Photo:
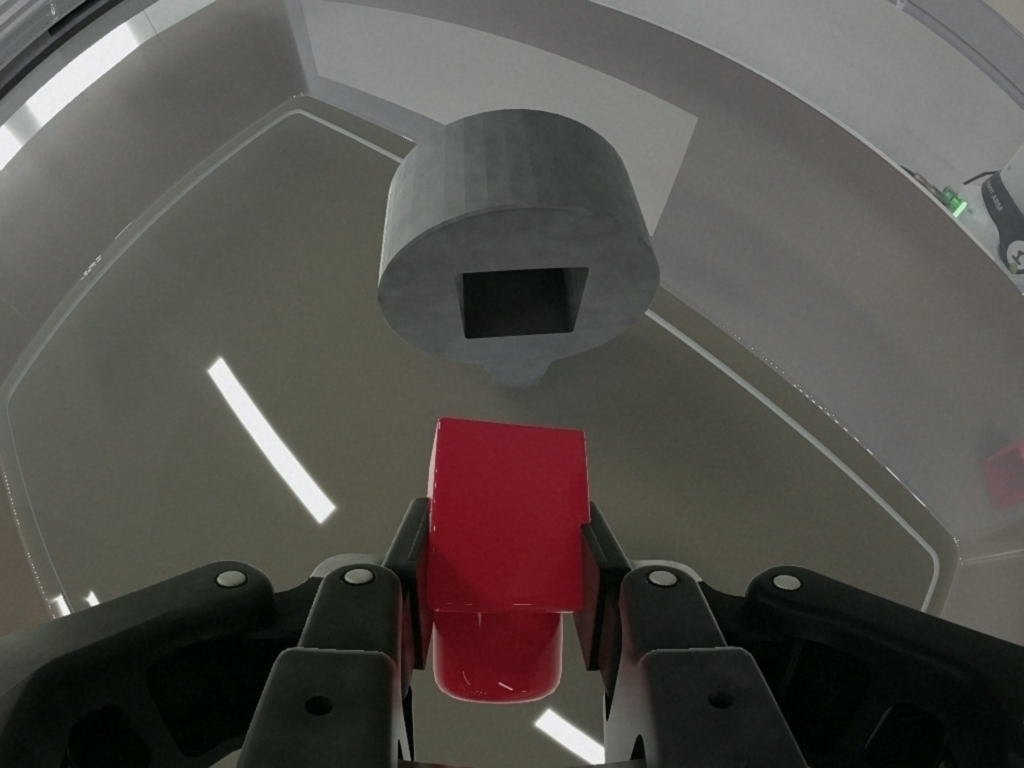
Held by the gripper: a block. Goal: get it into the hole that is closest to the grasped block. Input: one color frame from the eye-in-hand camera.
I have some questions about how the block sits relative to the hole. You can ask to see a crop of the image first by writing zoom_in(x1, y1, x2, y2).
zoom_in(220, 148, 840, 768)
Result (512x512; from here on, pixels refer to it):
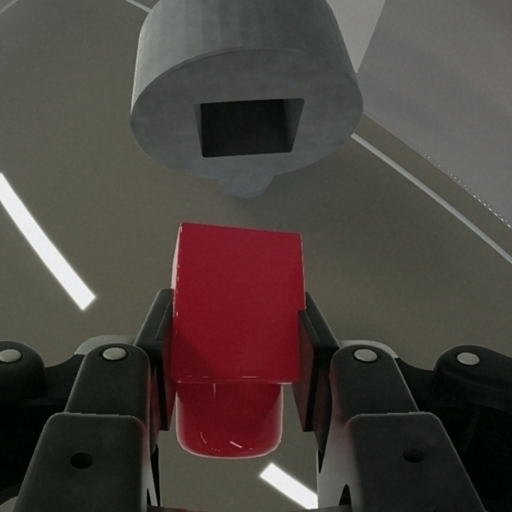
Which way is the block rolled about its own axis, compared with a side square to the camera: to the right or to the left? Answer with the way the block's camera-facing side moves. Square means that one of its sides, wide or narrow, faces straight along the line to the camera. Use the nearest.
Right
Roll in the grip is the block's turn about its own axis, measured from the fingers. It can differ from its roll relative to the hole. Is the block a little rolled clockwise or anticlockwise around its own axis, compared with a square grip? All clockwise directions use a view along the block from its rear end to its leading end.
Clockwise
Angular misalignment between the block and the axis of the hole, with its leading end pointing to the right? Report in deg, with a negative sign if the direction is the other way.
4.4
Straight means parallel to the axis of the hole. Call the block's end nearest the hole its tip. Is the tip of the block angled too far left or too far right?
Too far right
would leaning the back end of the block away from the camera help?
yes
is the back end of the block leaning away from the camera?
no
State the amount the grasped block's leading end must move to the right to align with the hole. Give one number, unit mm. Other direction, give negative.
8.5
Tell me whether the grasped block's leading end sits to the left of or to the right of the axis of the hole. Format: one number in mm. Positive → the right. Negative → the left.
-8.5
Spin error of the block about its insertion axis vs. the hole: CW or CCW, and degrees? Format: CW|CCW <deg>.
CW 12.6
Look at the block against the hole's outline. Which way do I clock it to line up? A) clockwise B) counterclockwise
B
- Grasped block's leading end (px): (231, 250)
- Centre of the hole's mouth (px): (248, 130)
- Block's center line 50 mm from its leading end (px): (229, 428)
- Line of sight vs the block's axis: 68.7°
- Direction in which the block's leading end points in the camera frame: [0.00, -0.87, 0.50]
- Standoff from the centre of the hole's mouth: 39.8 mm
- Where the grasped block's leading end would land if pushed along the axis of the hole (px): (223, 132)
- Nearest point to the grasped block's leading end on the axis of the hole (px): (260, 247)
